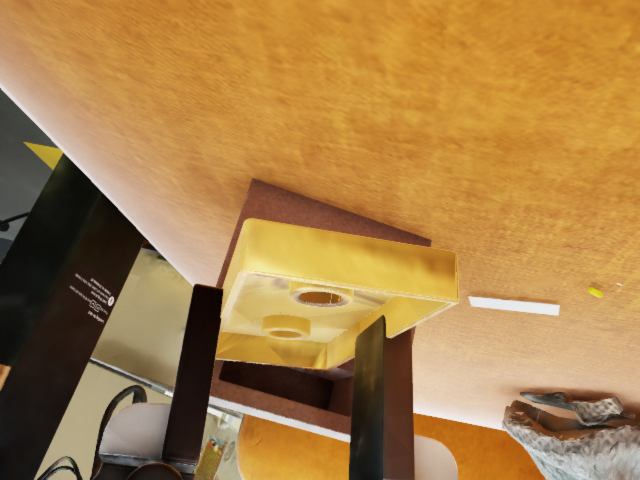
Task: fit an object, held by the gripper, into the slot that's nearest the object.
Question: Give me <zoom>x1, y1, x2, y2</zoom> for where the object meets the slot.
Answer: <zoom>160, 190, 450, 480</zoom>
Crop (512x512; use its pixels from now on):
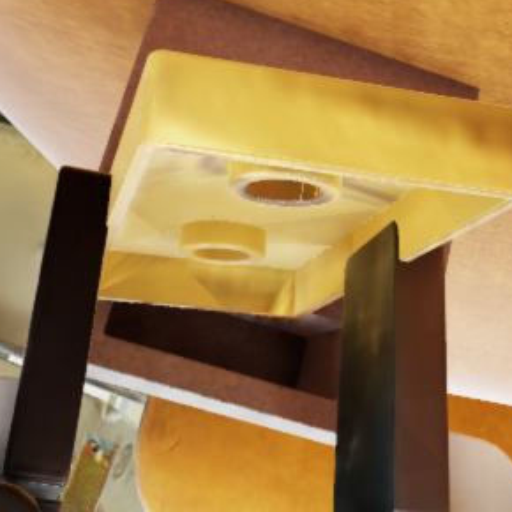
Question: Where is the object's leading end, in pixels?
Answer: (194, 281)
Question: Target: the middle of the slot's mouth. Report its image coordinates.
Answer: (232, 329)
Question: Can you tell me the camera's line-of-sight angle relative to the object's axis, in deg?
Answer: 14
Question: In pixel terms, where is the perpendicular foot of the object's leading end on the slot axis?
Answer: (235, 328)
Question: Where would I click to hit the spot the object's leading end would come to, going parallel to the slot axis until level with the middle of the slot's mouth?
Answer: (191, 284)
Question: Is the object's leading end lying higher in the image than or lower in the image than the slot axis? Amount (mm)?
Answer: 8.0 mm higher
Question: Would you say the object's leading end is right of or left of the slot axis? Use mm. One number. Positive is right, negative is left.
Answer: -7.7
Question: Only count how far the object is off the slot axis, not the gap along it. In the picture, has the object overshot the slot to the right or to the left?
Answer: It has overshot to the left.
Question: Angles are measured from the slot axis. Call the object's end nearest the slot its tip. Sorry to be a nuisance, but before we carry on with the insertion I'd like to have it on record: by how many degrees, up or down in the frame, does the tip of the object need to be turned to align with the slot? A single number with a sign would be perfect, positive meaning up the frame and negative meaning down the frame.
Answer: +3°
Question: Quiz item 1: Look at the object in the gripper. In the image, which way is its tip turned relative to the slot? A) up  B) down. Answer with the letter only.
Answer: B
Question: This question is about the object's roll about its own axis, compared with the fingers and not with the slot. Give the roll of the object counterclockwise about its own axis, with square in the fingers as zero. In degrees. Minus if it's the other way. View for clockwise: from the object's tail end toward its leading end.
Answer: 2
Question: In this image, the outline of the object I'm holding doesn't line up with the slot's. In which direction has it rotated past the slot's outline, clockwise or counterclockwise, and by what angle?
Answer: Counterclockwise, 10°.
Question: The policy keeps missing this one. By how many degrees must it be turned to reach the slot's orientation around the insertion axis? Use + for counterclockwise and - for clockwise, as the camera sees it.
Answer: -10°
